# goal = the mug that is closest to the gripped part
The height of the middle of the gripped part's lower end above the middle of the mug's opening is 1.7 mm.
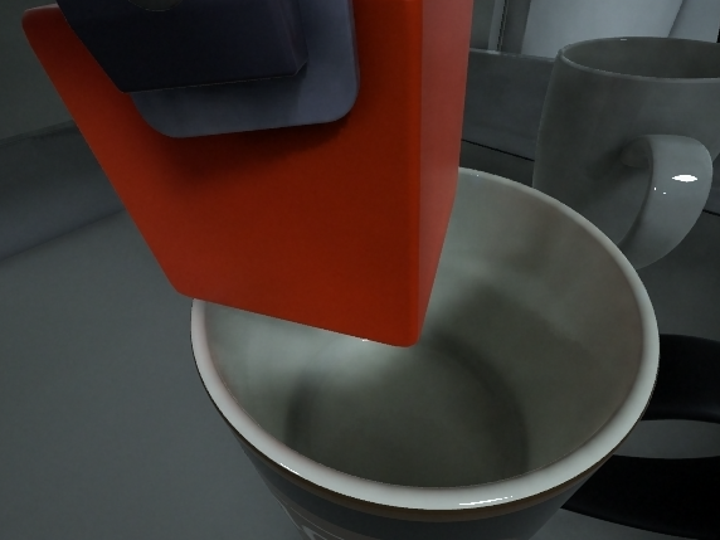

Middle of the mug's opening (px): (406, 259)
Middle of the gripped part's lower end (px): (331, 238)
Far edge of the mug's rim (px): (391, 165)
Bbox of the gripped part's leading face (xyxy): [173, 176, 457, 354]
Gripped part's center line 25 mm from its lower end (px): (312, 134)
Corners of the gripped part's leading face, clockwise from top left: (285, 176), (457, 192), (416, 354), (173, 295)
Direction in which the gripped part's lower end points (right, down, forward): [0.10, 0.77, 0.63]
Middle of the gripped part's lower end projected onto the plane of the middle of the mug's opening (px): (332, 244)
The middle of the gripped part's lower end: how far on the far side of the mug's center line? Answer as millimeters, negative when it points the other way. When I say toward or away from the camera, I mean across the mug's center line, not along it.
+6
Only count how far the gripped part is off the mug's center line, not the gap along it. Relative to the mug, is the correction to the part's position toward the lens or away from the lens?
Toward the lens
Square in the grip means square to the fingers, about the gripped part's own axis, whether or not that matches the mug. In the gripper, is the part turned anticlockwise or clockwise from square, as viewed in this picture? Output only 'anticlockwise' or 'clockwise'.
clockwise
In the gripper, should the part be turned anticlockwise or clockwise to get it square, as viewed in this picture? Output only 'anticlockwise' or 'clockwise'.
anticlockwise
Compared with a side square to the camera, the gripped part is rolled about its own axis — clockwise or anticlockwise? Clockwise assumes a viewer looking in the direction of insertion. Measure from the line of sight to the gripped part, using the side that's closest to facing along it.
Clockwise
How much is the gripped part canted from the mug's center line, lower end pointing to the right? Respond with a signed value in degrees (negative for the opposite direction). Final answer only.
+2
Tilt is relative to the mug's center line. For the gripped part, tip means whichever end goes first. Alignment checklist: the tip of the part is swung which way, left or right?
right
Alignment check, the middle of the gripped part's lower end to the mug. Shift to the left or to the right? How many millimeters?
Right, 17 mm
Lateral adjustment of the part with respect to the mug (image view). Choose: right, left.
Right
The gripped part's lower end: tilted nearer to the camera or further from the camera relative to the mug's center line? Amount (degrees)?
0°
